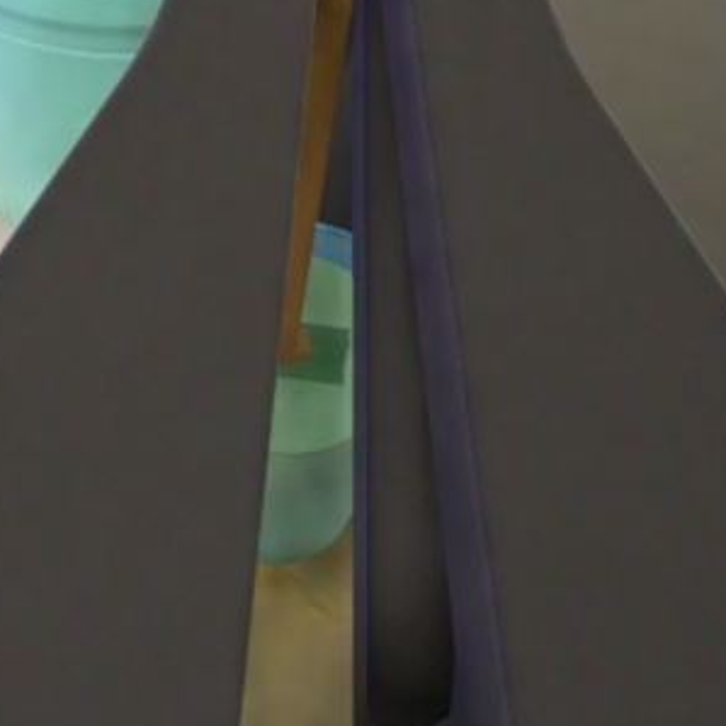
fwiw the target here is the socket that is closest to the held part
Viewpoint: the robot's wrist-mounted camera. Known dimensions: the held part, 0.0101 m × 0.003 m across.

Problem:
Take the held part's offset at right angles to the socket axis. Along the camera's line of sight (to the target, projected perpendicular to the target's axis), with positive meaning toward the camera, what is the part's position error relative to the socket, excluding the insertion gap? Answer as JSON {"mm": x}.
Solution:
{"mm": 5}
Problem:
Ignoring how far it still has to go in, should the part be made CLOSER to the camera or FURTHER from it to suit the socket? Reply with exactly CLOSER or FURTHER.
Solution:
FURTHER
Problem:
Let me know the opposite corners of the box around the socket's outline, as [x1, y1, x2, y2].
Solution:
[232, 314, 350, 385]
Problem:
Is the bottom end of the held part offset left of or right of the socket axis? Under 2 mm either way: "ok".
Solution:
left
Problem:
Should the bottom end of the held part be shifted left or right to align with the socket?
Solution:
right
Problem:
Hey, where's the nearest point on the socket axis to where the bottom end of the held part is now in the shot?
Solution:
[296, 318]
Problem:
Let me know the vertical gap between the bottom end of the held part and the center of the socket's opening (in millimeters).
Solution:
11 mm
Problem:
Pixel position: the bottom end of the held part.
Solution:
[269, 355]
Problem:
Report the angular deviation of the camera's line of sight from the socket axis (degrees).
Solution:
20 degrees
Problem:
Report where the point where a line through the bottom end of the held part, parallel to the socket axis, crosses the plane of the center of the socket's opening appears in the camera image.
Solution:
[265, 386]
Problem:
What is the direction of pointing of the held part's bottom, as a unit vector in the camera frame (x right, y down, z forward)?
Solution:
[-0.04, 0.55, 0.83]
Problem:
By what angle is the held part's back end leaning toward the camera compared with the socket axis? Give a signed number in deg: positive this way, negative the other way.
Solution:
+1
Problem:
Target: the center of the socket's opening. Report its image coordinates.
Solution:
[291, 350]
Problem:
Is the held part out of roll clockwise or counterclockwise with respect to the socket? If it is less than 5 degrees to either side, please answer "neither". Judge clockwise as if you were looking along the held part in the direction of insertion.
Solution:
counterclockwise
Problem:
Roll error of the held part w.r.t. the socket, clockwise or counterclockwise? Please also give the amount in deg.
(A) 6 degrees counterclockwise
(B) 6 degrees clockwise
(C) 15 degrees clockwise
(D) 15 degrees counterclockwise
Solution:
D
